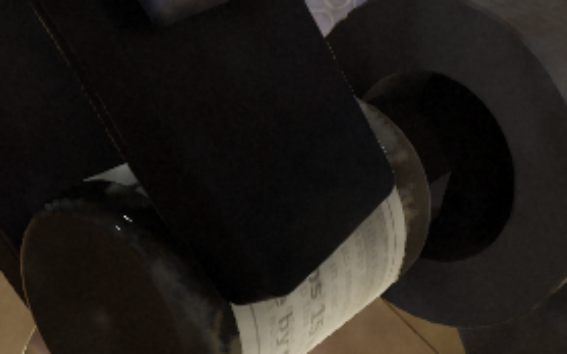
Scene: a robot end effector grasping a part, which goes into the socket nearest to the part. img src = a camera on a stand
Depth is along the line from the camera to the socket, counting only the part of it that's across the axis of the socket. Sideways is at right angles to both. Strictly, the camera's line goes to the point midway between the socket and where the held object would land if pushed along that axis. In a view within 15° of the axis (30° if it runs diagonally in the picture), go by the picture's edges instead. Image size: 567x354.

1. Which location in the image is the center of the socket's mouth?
(426, 168)
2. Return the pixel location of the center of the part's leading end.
(391, 163)
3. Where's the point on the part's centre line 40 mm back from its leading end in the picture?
(157, 298)
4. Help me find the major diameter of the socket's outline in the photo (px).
199 px
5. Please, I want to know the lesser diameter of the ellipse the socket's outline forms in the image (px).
157 px
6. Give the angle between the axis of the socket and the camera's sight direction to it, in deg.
38 deg
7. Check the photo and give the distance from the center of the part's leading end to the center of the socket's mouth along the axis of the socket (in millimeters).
3.8 mm
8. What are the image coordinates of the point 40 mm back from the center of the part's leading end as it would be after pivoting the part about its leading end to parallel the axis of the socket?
(147, 273)
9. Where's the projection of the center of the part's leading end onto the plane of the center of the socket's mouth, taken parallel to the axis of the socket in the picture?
(407, 155)
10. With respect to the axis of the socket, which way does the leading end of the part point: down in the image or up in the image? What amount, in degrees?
Up, 4 deg
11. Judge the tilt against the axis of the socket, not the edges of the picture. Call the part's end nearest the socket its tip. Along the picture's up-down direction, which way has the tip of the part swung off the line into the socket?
Upward
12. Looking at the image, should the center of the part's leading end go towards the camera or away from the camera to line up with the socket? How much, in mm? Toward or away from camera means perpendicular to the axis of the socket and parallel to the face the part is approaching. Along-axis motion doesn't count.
Towards, 2.2 mm
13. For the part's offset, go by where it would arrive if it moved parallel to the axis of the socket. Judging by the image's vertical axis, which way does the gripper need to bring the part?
Down
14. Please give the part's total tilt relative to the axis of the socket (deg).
4 deg
